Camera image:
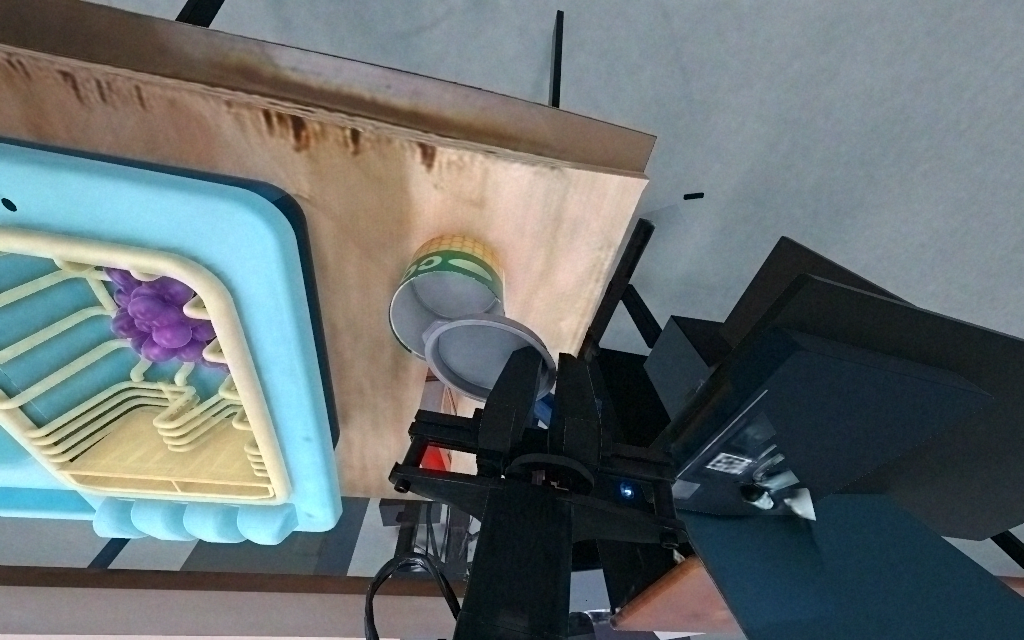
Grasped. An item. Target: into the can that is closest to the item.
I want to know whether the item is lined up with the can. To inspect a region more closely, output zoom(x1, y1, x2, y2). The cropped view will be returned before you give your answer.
zoom(330, 170, 640, 480)
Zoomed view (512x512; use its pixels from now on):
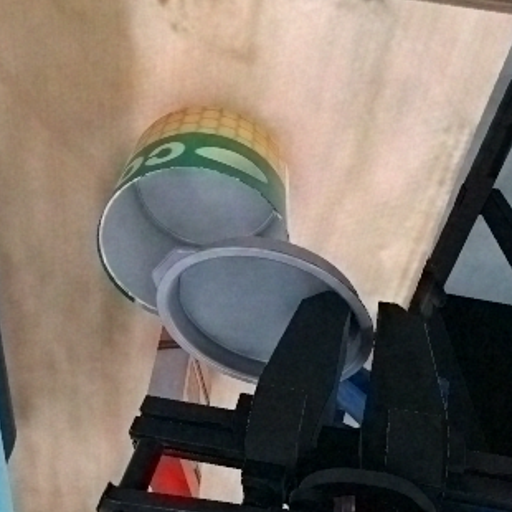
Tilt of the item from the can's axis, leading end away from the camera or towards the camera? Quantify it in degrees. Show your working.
If it were straight, the item would be seen about 41° from end-on
It's seen about 53° from end-on
Its rear end leans 53 - 41 = 12° away from the camera, so its leading end points towards the camera
Answer: towards, 12°
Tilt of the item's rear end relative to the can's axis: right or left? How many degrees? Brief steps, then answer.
Leading end at (270, 305)
10 mm back along its center line: (262, 331)
If it were straight, that would be at (269, 327)
The difference has a component of 6.5 px left
At about 3.46 px/mm, that's 6.5 / 3.46 = 1.9 mm
Its rear end leans asin(1.9 / 10) = 11° that way, so its leading end points right
Answer: left, 11°
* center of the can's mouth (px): (196, 250)
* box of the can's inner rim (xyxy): [101, 168, 286, 317]
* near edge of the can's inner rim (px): (201, 168)
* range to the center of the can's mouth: 19.6 cm
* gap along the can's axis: 29.1 mm
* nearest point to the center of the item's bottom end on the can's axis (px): (184, 306)
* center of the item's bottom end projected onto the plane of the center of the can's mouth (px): (271, 249)
